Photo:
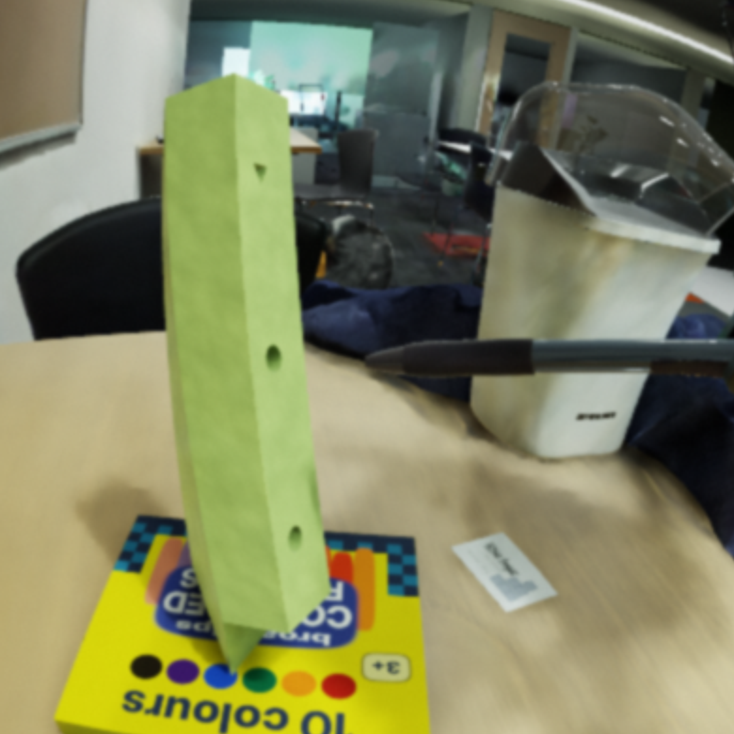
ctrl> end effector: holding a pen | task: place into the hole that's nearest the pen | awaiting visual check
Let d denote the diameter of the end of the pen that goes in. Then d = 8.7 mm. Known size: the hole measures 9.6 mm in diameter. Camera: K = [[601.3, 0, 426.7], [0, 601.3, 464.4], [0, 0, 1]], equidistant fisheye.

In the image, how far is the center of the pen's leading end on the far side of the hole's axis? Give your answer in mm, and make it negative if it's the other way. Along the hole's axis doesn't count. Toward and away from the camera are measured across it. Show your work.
Leading end at (366, 362), hole at (273, 358)
Gap along the axis ≈ 34.1 mm
Pushed straight in, it lands at (275, 367)
Its miss has a component of 1.3 px to the far side
Scale that way ≈ 1.59 px/mm
Offset = 1.3 / 1.59 = 0.8 mm
Final answer: +0.8

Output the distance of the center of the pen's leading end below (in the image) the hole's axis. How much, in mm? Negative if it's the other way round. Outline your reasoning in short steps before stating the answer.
Leading end at (366, 362), hole at (273, 358)
Gap along the axis ≈ 34.1 mm
Pushed straight in, it lands at (275, 367)
Its miss has a component of 8.3 px toward the bottom of the picture
Scale that way ≈ 2.93 px/mm
Offset = 8.3 / 2.93 = 2.8 mm
Final answer: +2.8

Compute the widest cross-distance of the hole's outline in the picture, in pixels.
28

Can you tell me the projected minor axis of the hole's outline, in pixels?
15

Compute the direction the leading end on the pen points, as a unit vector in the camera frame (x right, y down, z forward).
[-0.95, -0.02, 0.32]

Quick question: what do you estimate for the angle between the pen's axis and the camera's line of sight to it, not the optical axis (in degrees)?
65

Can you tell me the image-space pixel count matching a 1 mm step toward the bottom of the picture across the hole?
2.9

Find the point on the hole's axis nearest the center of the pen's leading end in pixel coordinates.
(364, 353)
